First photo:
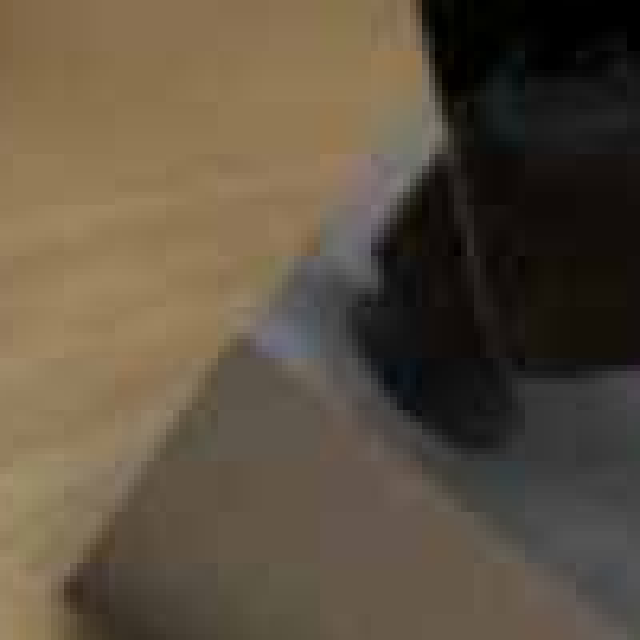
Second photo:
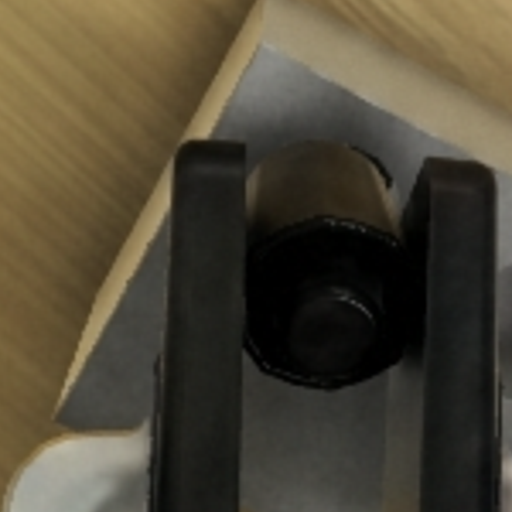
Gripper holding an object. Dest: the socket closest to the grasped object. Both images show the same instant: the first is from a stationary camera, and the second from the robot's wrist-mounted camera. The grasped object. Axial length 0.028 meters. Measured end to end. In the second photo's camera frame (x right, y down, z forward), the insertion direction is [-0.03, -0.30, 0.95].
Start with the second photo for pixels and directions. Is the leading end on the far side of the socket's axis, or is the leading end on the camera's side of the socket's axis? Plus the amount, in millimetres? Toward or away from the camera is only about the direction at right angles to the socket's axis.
camera's side, 4.0 mm

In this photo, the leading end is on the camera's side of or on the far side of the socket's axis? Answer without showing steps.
camera's side

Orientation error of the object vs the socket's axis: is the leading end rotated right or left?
left

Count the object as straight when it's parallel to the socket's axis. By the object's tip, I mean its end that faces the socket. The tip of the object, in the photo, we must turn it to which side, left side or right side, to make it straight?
right

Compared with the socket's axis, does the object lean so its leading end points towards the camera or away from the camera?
towards
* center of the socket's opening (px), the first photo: [442, 373]
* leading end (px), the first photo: [448, 310]
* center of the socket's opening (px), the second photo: [320, 219]
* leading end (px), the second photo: [314, 207]
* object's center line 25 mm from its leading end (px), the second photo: [328, 320]
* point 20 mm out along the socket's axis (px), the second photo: [325, 286]
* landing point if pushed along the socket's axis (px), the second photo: [313, 186]
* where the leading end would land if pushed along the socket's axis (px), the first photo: [407, 362]

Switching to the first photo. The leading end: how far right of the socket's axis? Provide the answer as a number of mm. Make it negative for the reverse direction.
-2.9

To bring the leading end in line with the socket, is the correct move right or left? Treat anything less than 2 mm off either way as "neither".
right

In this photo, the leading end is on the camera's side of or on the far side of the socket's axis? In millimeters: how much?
camera's side, 2.8 mm

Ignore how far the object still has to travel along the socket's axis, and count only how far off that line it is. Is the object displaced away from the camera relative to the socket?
No

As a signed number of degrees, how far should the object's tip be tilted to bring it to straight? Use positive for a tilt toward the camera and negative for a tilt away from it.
-5°

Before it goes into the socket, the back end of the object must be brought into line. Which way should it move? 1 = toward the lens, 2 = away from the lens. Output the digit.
1
